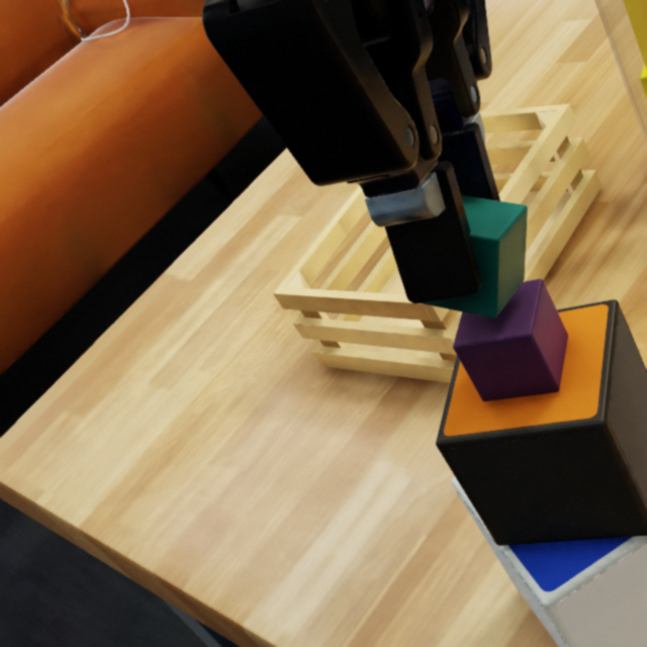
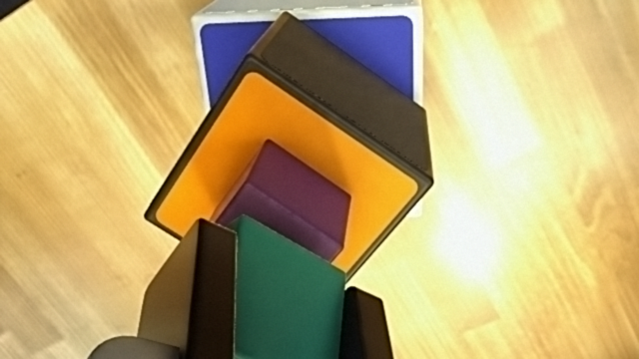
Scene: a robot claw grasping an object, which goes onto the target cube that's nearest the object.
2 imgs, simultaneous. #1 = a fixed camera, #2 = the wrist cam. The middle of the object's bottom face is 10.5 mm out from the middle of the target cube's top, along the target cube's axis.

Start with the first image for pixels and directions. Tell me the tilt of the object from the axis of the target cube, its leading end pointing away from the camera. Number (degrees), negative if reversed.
-4
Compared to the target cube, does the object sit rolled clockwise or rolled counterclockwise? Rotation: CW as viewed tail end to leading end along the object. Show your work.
Across its leading end, its midline runs from (431, 284) to (511, 300)
Matched to the target cube, that would run from (429, 287) to (512, 297)
So it's rolled about 8° clockwise
So: clockwise
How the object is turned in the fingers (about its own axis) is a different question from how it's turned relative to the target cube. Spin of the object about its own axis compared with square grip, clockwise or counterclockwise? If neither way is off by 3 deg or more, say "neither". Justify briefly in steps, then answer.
Across its leading end, its midline runs from (431, 284) to (511, 300)
Square in the fingers, that would run from (429, 286) to (512, 297)
So it's rolled about 7° clockwise
So: clockwise
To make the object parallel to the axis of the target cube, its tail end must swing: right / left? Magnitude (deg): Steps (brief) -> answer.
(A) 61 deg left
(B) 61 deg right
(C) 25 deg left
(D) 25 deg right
Leading end at (470, 292)
20 mm back along its center line: (471, 231)
If it were straight, that would be at (444, 241)
The difference has a component of 29.2 px right
At about 3.52 px/mm, that's 29.2 / 3.52 = 8.3 mm
Its tail end leans asin(8.3 / 20) = 25° that way, so its leading end points left
So: C
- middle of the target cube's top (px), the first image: (497, 311)
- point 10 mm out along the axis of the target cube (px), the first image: (484, 287)
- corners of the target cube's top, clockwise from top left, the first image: (466, 291), (542, 276), (531, 334), (450, 347)
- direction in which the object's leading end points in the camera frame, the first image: [0.06, 0.86, 0.50]
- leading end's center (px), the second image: (257, 266)
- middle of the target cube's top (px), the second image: (263, 256)
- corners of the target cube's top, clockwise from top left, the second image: (245, 180), (346, 248), (279, 324), (183, 263)
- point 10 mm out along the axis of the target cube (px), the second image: (253, 283)
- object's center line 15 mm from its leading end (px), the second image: (244, 337)
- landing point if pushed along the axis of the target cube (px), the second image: (267, 239)
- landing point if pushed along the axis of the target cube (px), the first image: (483, 317)
